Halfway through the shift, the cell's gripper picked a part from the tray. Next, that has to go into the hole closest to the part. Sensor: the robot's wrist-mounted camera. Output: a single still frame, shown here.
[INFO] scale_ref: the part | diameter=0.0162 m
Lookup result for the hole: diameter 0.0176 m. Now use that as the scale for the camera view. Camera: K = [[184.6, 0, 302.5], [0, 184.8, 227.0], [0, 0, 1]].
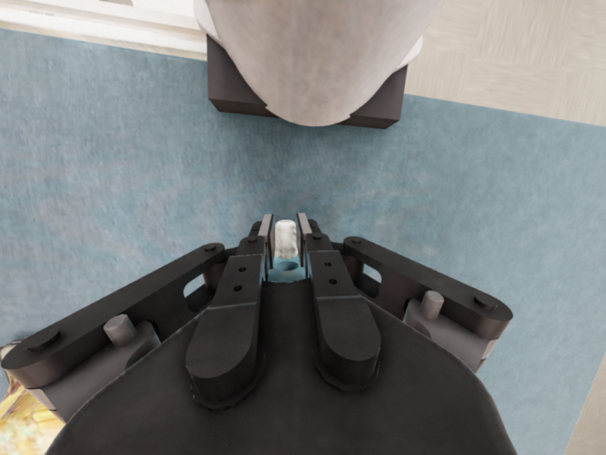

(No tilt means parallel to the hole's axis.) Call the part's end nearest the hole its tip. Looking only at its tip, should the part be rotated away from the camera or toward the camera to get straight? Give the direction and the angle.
Toward the camera, 8.9°
